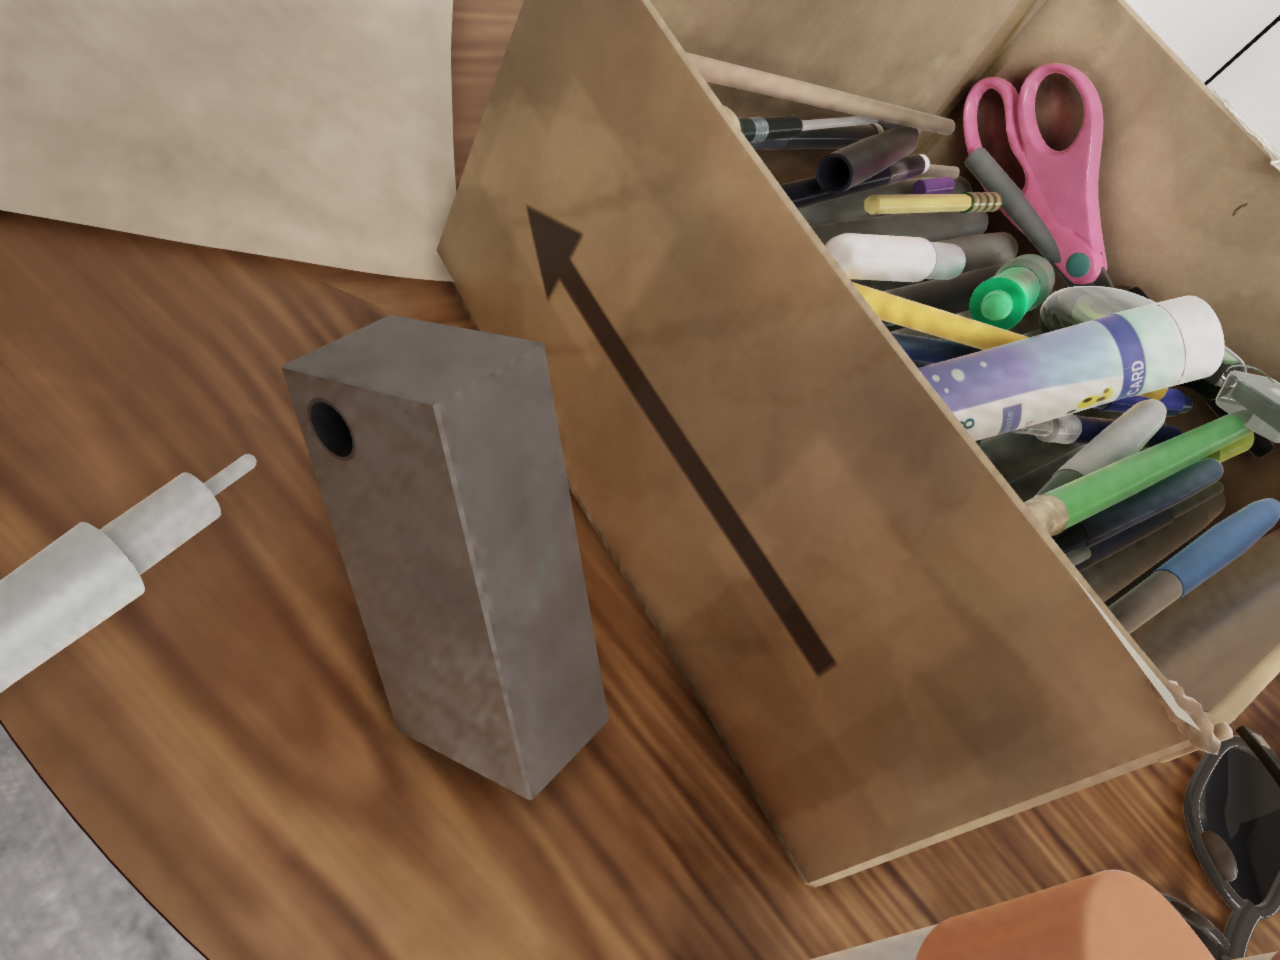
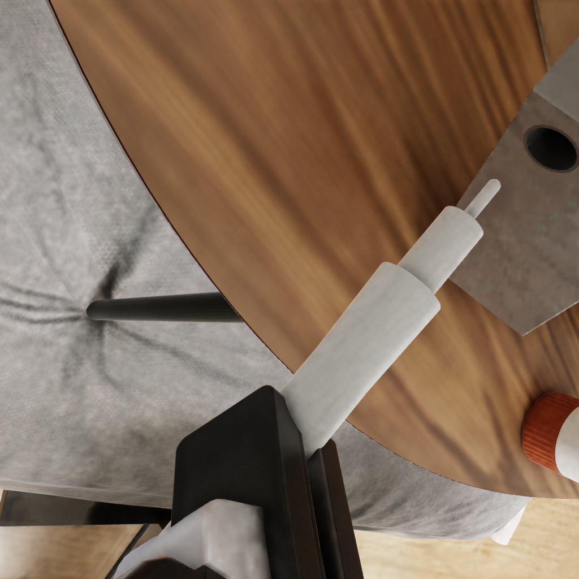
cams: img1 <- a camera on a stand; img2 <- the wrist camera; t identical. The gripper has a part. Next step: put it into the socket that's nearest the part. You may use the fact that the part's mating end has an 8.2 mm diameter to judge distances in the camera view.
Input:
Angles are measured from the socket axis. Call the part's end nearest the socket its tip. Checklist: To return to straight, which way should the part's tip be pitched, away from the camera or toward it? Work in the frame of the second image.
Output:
The tip should be pitched 7° away from the camera.

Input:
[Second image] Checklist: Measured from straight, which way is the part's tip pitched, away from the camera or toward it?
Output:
The tip is pitched 7° toward the camera.

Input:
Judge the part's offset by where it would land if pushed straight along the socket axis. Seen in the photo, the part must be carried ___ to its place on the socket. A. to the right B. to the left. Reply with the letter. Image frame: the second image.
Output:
A

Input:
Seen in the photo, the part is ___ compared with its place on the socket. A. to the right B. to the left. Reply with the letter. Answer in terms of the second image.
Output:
B
